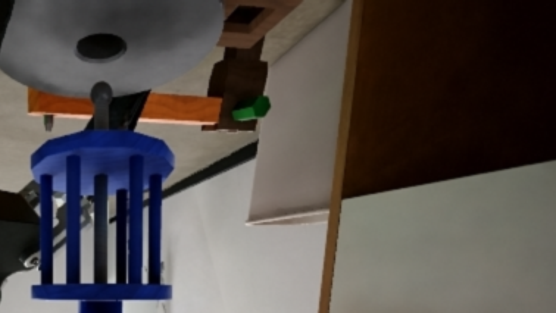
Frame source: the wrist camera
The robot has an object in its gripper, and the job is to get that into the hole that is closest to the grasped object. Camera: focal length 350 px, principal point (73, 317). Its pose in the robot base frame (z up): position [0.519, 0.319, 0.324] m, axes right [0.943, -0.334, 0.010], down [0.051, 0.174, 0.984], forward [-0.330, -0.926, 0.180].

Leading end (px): (101, 83)
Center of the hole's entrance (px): (100, 49)
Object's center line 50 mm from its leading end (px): (100, 227)
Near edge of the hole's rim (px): (100, 34)
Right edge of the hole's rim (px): (125, 48)
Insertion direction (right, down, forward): [-0.01, -0.98, -0.18]
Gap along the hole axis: 11.4 mm
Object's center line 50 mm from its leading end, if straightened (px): (100, 229)
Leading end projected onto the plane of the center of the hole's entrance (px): (101, 46)
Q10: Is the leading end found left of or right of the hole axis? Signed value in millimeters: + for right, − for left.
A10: +0.5
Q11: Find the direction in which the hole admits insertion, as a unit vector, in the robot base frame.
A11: [0.00, 0.00, -1.00]
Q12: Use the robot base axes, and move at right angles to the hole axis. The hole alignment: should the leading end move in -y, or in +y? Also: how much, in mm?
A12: -y, 1.5 mm
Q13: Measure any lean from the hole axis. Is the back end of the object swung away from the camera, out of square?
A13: No
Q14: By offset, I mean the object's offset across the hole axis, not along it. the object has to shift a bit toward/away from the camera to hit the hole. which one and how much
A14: away, 1.6 mm
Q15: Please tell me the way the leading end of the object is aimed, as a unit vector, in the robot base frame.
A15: [-0.03, -0.11, -0.99]
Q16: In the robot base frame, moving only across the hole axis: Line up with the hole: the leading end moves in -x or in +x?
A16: -x
